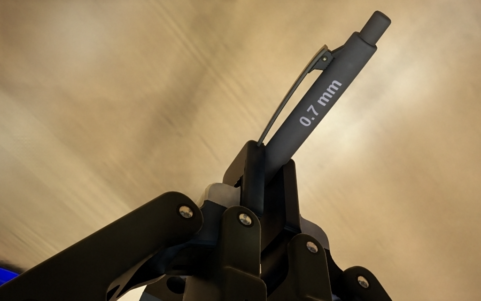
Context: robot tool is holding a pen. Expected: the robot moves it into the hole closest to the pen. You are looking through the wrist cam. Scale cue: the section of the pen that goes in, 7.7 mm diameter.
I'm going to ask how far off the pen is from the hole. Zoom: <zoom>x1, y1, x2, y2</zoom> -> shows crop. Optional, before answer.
<zoom>120, 201, 220, 301</zoom>
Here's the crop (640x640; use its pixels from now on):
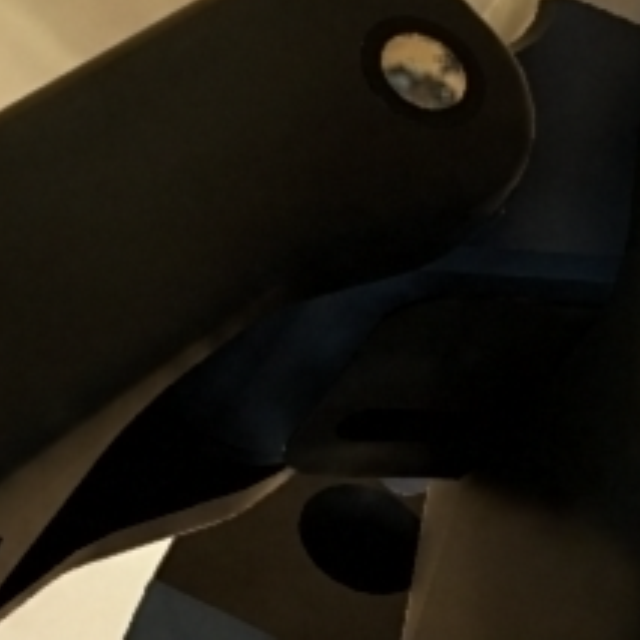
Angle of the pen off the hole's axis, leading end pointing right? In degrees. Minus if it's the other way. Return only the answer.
-8
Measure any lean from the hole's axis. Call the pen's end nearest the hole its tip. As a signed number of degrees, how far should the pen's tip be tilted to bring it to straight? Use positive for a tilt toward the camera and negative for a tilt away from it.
+4°
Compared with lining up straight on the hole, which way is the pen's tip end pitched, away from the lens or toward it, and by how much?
Away from the lens, 4°
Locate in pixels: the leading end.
(399, 473)
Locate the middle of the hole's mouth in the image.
(365, 538)
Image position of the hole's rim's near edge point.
(342, 585)
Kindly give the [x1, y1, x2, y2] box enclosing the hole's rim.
[298, 484, 431, 594]
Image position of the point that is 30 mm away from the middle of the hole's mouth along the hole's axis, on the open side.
(515, 233)
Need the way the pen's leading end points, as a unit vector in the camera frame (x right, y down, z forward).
[-0.50, 0.71, 0.50]
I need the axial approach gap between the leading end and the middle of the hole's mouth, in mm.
7 mm
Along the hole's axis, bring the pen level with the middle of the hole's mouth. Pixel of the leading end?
(366, 539)
